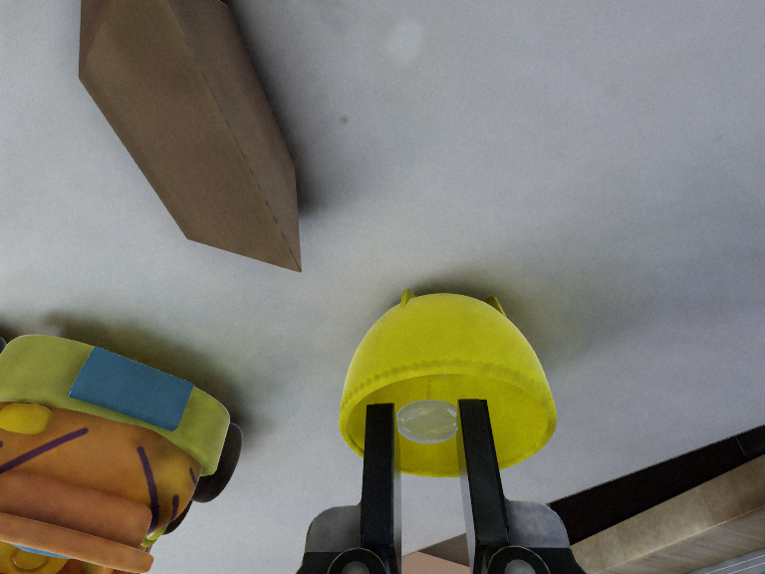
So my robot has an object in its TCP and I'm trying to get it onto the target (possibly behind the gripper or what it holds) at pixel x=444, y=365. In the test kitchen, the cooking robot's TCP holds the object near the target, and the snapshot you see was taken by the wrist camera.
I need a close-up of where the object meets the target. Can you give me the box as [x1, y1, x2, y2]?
[350, 270, 540, 460]
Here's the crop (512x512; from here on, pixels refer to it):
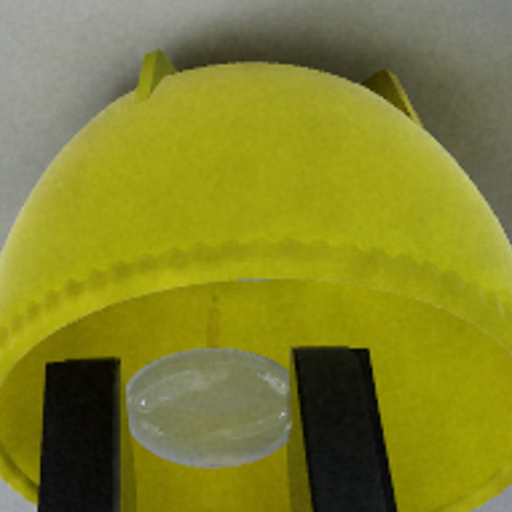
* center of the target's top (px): (255, 255)
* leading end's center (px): (212, 382)
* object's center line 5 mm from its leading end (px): (214, 429)
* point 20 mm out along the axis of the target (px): (267, 411)
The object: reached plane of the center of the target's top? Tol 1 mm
no
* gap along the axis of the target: 18.9 mm
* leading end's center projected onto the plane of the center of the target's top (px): (206, 235)
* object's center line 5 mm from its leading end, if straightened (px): (214, 426)
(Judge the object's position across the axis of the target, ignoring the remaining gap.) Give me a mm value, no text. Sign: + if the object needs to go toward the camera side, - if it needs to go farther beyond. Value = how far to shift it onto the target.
-4.2
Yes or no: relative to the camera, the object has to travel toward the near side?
No
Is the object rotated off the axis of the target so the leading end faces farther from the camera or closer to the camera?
closer
